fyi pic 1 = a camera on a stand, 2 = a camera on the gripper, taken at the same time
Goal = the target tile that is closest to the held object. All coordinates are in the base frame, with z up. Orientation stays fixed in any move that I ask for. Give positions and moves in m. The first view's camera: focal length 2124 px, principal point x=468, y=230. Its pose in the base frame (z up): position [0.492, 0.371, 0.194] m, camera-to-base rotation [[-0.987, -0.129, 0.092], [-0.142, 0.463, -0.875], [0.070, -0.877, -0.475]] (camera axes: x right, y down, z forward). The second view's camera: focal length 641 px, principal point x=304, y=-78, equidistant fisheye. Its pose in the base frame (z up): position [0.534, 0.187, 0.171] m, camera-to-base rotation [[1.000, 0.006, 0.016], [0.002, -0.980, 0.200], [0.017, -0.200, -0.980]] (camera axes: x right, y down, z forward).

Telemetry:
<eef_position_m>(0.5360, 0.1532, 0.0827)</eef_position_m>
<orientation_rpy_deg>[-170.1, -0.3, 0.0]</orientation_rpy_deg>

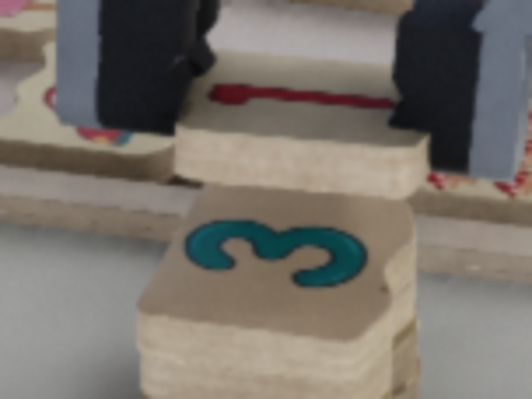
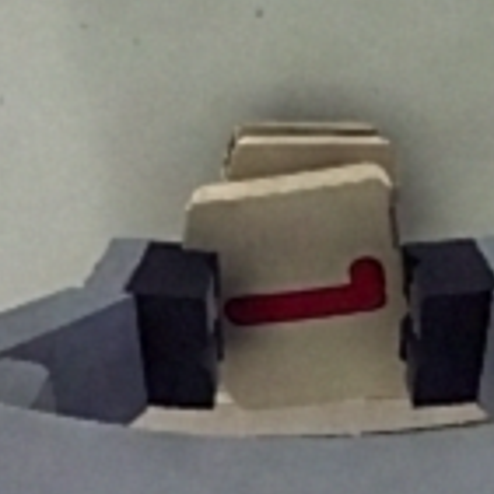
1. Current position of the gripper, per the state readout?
(0.5360, 0.1532, 0.0827)
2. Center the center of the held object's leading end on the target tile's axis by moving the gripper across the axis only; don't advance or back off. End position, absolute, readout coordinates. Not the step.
(0.5376, 0.1549, 0.0827)
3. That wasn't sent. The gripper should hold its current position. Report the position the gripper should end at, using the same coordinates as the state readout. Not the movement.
(0.5360, 0.1532, 0.0827)
